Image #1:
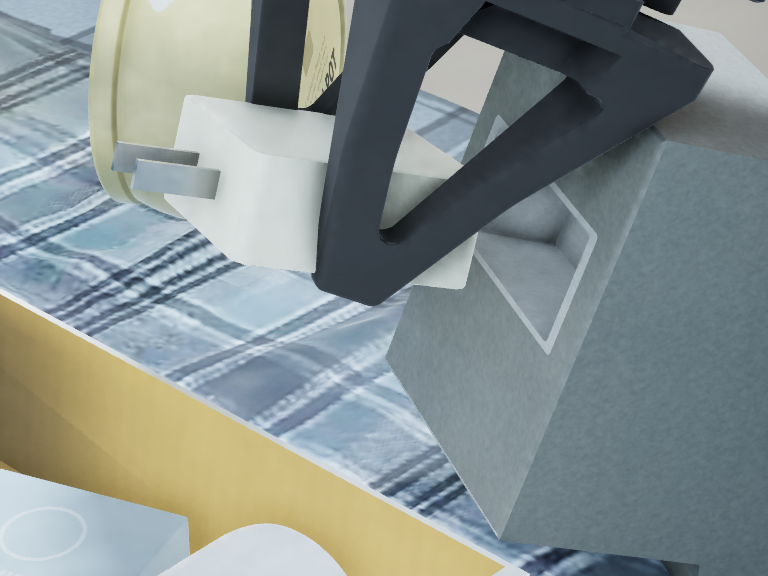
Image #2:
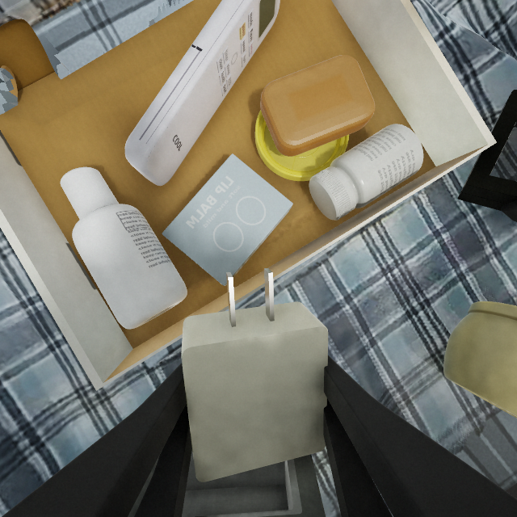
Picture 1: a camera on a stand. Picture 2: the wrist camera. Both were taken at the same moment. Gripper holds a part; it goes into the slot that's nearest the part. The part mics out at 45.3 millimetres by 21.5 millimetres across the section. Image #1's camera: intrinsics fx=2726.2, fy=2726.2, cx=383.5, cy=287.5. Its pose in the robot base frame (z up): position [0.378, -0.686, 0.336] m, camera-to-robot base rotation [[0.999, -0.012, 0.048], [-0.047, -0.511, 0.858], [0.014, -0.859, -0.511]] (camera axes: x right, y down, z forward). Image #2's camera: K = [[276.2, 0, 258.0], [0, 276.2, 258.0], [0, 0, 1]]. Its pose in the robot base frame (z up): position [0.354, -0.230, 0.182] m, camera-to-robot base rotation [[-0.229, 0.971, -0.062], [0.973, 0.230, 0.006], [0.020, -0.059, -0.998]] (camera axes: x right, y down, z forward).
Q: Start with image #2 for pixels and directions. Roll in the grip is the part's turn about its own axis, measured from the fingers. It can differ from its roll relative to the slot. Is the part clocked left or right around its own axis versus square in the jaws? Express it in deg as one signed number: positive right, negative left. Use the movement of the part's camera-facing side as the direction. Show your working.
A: Across its leading end, its midline runs from [197, 455] to [312, 427]
Square in the fingers, that would run from [198, 443] to [316, 437]
So it's rolled about 12° right
Final answer: 12
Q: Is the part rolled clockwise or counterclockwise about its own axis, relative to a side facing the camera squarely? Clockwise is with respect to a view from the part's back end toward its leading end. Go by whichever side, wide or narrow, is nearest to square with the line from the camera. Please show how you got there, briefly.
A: Across its leading end, its midline runs from [197, 455] to [312, 427]
Square to the camera, that would run from [198, 445] to [316, 436]
So it's rolled about 11° counterclockwise
Final answer: Counterclockwise
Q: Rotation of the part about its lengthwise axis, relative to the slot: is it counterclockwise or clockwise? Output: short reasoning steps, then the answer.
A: Across its leading end, its midline runs from [197, 455] to [312, 427]
Matched to the slot, that would run from [198, 444] to [316, 437]
So it's rolled about 11° counterclockwise
Final answer: Counterclockwise
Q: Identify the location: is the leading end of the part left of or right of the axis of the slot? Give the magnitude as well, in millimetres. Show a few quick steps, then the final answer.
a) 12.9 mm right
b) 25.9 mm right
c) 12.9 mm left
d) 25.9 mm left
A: Leading end at [257, 440], slot at [225, 477]
Gap along the axis ≈ 13.0 mm
Pushed straight in, it lands at [259, 466]
Its miss has a component of 34.1 px right
Scale that way ≈ 2.65 px/mm
Offset = 34.1 / 2.65 = 12.9 mm
Final answer: a
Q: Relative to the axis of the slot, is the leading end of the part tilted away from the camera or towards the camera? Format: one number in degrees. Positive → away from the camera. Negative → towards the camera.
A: -3
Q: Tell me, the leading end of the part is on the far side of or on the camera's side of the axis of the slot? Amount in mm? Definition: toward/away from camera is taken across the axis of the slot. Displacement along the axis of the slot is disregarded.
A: 2.1 mm to the far side
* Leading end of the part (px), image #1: [436, 205]
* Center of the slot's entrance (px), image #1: [522, 231]
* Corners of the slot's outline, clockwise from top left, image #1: [500, 124], [590, 235], [545, 343], [459, 227]
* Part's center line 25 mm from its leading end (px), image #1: [321, 190]
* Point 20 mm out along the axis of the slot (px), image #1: [432, 215]
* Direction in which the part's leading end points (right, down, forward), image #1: [0.90, 0.10, 0.42]
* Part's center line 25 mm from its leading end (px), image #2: [254, 383]
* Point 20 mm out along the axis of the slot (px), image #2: [221, 436]
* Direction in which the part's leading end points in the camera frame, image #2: [0.04, 0.97, 0.23]
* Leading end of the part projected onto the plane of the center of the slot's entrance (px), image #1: [493, 215]
